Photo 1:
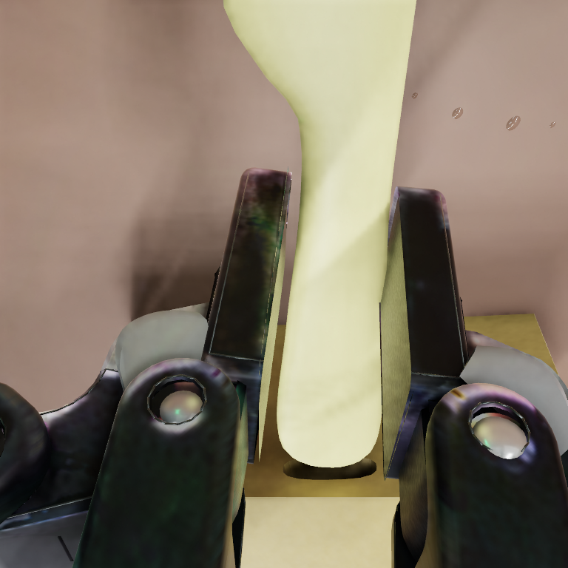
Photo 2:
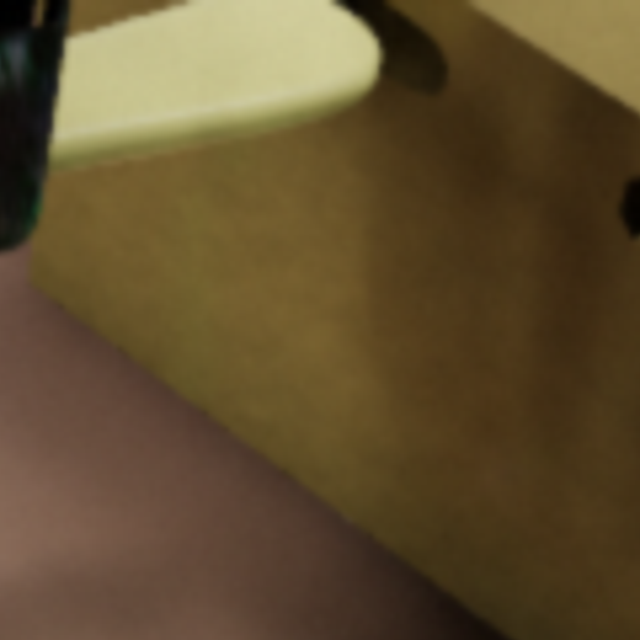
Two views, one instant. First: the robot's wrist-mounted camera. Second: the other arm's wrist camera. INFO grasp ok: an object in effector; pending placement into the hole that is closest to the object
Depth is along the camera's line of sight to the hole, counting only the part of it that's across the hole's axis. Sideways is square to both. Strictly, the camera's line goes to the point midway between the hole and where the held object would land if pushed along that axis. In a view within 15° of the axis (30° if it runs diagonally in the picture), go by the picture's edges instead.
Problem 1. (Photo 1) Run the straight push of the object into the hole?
Not yet. Tilt the object's rear end 7° to the left and 9° further from the camera, pivoting on its leading end. Shift the object 1 mm to the right and 2 mm further from the camera. Then push it straight in.
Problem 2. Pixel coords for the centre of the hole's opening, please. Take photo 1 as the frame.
(329, 467)
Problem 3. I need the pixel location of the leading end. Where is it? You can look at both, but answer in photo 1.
(324, 462)
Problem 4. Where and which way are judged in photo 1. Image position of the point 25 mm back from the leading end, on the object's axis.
(330, 404)
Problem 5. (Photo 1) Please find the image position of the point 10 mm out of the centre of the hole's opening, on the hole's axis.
(325, 442)
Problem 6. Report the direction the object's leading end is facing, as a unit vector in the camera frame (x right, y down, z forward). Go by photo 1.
[0.00, 0.72, 0.70]
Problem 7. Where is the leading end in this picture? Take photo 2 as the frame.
(360, 35)
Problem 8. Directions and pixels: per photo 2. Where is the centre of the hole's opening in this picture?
(379, 35)
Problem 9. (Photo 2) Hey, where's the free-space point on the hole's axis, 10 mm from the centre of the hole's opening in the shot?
(323, 68)
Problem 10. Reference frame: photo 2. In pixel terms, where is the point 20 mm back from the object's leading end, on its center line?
(236, 65)
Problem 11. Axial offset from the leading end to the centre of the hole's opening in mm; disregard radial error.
4 mm
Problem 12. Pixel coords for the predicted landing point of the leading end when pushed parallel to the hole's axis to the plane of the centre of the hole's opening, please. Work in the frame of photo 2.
(385, 20)
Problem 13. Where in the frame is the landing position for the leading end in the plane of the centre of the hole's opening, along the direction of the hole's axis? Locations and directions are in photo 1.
(326, 473)
